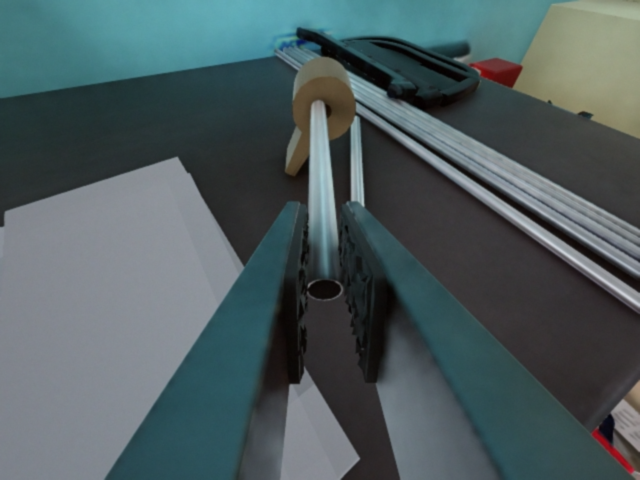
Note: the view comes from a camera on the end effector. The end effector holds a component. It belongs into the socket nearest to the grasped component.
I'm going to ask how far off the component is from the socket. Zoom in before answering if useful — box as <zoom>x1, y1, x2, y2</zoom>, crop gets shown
<zoom>280, 70, 380, 170</zoom>
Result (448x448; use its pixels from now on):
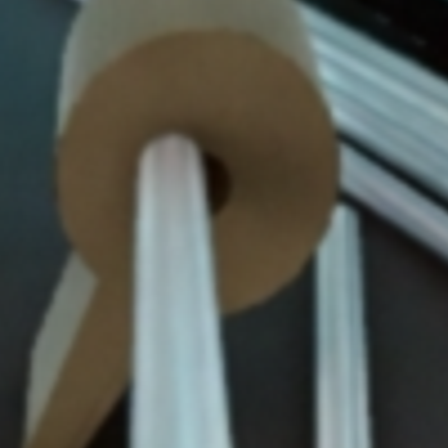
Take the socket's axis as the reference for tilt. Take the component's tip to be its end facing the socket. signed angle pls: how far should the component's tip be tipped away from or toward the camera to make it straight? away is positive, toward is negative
-7°
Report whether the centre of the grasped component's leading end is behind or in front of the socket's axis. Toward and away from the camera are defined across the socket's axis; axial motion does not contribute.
in front
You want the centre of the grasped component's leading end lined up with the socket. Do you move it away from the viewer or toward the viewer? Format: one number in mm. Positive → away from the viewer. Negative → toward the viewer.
5.2
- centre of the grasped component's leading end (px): [171, 168]
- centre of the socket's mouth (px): [198, 187]
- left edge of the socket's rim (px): [164, 190]
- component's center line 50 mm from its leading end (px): [175, 279]
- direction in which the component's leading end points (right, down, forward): [-0.02, -0.69, 0.72]
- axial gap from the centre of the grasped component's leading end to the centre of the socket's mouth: 3.4 mm
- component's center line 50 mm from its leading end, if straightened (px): [179, 316]
